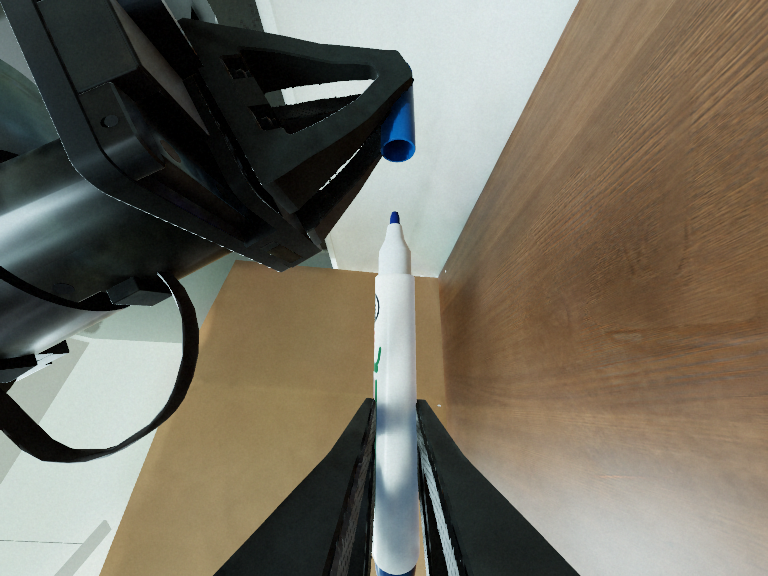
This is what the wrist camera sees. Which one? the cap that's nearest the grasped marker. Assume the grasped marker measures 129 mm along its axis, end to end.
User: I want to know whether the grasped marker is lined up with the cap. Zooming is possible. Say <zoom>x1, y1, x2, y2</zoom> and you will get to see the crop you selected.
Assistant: <zoom>290, 110, 480, 300</zoom>
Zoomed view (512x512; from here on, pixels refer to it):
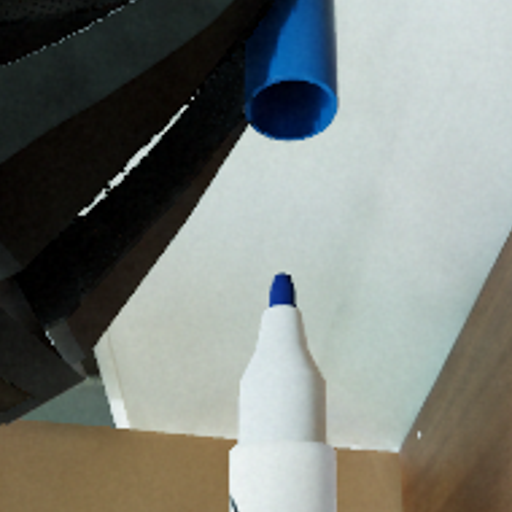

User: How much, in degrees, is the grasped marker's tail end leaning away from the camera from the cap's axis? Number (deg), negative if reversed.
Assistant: 0

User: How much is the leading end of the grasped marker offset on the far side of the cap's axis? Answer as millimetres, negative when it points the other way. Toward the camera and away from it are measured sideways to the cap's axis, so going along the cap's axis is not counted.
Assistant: -3

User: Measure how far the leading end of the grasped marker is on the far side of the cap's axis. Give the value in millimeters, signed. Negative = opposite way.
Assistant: -3

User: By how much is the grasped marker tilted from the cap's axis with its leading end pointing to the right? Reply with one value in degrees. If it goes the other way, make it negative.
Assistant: 1

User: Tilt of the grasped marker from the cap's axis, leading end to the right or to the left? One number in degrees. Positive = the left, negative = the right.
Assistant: -1
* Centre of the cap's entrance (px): (291, 110)
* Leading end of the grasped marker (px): (282, 272)
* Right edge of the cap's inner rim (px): (333, 108)
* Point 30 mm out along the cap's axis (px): (293, 285)
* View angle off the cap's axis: 52 degrees
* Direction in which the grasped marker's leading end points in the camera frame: [0.01, -0.99, 0.14]
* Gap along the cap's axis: 29 mm
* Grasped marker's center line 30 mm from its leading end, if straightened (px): (284, 466)
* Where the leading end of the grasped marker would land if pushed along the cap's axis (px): (280, 97)
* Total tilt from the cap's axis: 1 degree
